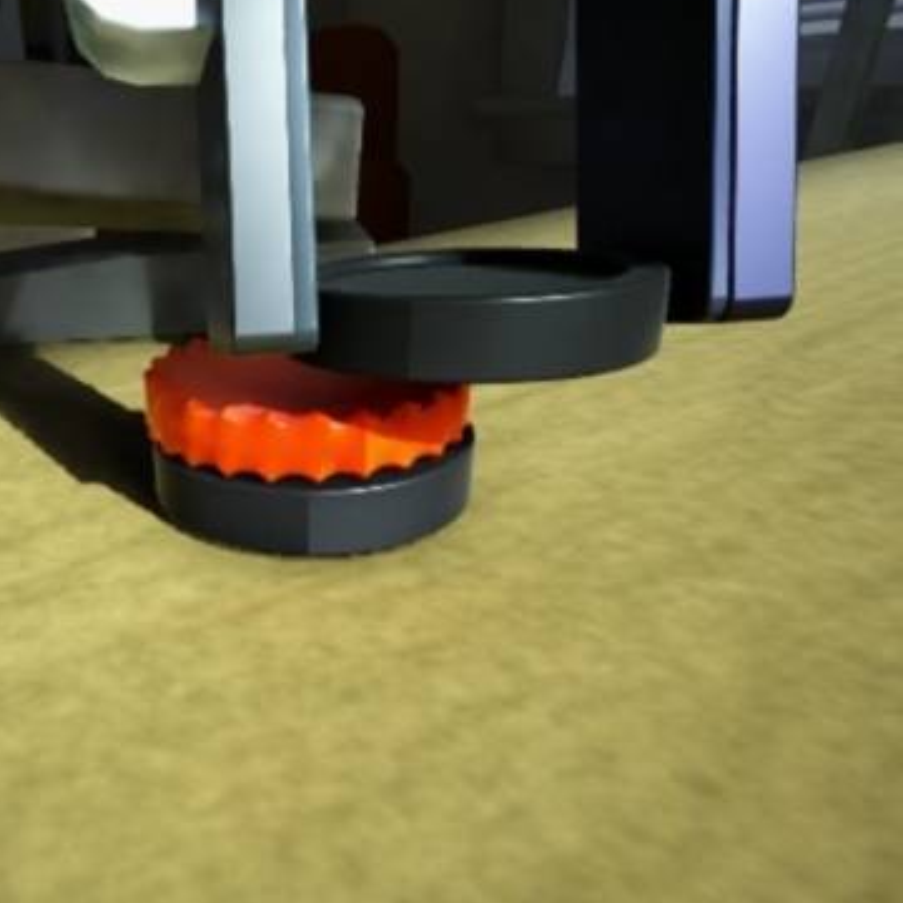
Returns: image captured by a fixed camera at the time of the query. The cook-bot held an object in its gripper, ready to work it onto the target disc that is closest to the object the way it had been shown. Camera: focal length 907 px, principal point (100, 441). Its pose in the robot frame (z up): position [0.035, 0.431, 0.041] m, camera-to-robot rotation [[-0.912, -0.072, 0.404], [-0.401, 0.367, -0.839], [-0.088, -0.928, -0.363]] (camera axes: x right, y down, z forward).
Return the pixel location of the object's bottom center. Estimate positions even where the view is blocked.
(454, 341)
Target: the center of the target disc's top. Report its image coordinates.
(301, 361)
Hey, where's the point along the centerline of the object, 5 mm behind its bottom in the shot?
(457, 286)
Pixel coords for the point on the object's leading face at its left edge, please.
(274, 342)
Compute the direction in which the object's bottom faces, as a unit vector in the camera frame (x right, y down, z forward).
[0.07, 0.95, 0.30]
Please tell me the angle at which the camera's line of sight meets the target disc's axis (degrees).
73 deg
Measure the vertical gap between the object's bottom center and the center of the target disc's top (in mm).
3 mm
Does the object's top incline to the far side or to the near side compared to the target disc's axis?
far side
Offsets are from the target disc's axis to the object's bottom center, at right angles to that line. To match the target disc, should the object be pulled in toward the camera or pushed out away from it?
Pushed out
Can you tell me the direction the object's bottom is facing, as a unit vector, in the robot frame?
[-0.01, 0.07, -1.00]
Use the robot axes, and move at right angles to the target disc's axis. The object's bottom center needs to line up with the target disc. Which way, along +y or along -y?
-y
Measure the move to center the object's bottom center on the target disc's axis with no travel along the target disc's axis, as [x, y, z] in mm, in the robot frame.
[14.5, -3.1, 0.0]
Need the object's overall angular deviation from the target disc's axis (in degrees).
4 deg
